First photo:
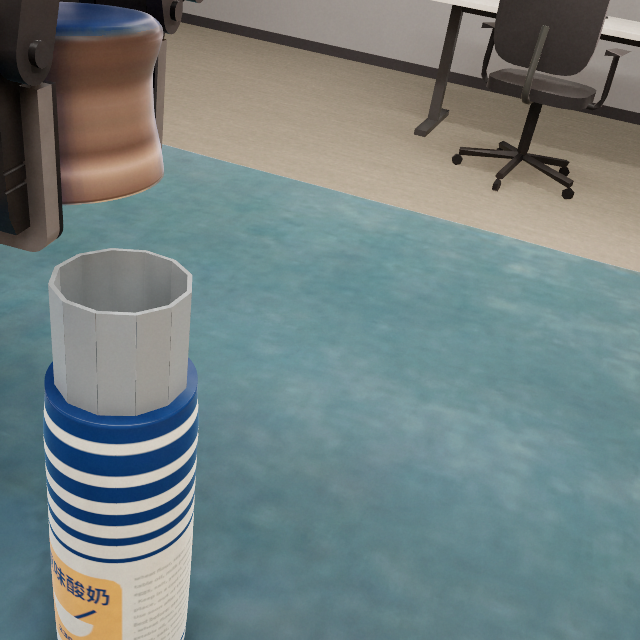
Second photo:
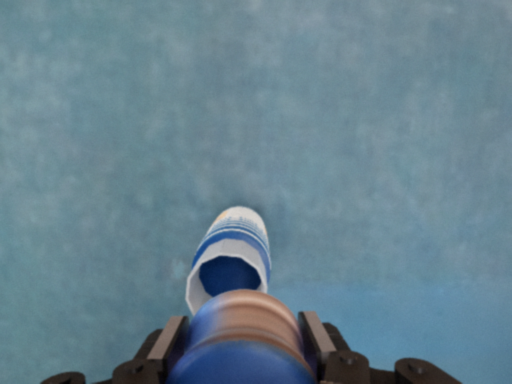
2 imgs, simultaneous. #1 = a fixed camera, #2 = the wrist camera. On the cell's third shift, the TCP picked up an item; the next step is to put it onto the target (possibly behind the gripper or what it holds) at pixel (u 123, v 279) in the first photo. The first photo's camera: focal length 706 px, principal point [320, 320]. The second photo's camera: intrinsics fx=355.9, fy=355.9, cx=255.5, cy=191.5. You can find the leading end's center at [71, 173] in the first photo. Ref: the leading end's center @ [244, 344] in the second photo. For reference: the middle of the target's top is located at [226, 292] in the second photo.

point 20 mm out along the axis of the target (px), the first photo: [123, 215]
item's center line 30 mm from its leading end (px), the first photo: [56, 49]
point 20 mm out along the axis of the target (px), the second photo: [223, 308]
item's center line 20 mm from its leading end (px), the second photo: [243, 377]
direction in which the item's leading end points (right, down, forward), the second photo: [-0.01, -0.15, 0.99]
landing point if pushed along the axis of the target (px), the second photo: [246, 311]
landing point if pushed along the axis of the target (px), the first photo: [75, 285]
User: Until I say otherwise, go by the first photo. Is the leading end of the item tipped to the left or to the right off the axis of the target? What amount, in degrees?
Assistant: right, 4.2°
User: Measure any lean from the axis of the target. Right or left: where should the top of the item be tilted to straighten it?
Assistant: right
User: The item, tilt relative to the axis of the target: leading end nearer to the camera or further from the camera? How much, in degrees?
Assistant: nearer, 2.6°
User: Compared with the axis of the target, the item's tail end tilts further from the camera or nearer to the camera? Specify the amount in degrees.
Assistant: further, 2.6°
